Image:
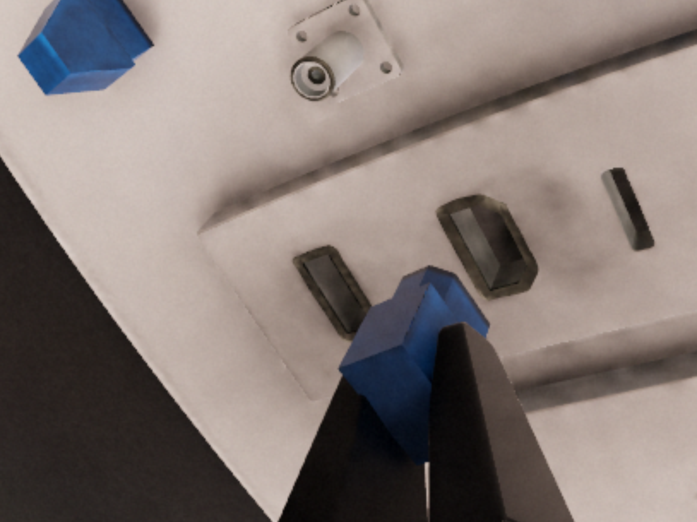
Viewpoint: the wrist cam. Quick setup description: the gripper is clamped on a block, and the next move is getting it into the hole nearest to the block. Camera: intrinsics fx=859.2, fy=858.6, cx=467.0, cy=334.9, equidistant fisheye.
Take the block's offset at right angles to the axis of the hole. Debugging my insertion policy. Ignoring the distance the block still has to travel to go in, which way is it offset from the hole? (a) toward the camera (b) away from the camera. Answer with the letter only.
a

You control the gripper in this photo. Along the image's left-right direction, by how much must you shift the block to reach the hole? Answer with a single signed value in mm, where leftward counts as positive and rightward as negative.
-2.2 mm

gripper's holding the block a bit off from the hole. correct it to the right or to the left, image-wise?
to the right
